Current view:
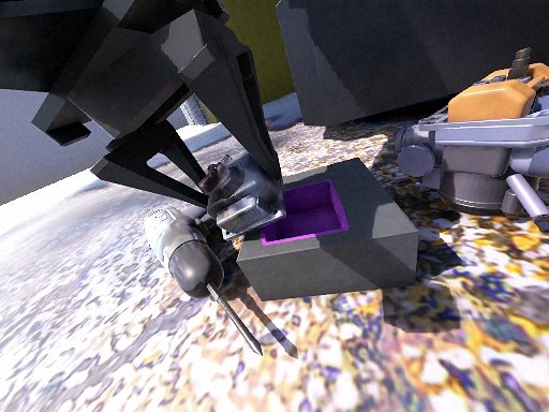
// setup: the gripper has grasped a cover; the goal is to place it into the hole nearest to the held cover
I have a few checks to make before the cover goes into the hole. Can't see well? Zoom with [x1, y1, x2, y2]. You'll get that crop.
[110, 90, 400, 380]
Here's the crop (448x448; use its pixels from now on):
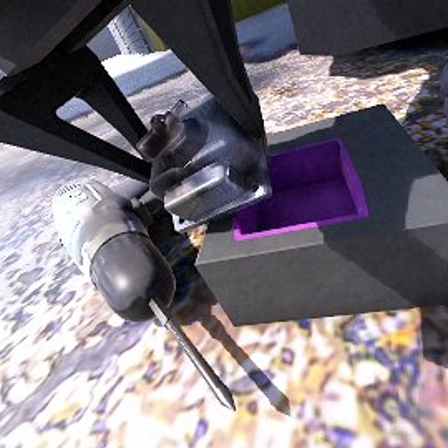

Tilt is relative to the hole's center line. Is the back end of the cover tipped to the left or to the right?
left

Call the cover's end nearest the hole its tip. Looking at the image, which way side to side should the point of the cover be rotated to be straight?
Left

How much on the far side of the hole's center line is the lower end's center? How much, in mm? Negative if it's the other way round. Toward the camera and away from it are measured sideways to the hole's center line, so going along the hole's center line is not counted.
10

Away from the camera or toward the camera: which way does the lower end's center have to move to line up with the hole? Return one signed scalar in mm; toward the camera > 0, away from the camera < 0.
10

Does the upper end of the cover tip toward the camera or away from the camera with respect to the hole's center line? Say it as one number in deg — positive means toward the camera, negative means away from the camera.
18

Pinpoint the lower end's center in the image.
[220, 163]

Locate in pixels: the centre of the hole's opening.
[291, 182]

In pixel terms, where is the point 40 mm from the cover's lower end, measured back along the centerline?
[163, 117]

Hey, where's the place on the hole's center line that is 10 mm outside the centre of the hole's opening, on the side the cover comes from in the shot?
[286, 166]

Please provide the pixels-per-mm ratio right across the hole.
1.9

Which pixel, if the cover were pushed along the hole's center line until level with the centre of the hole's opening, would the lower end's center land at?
[233, 193]
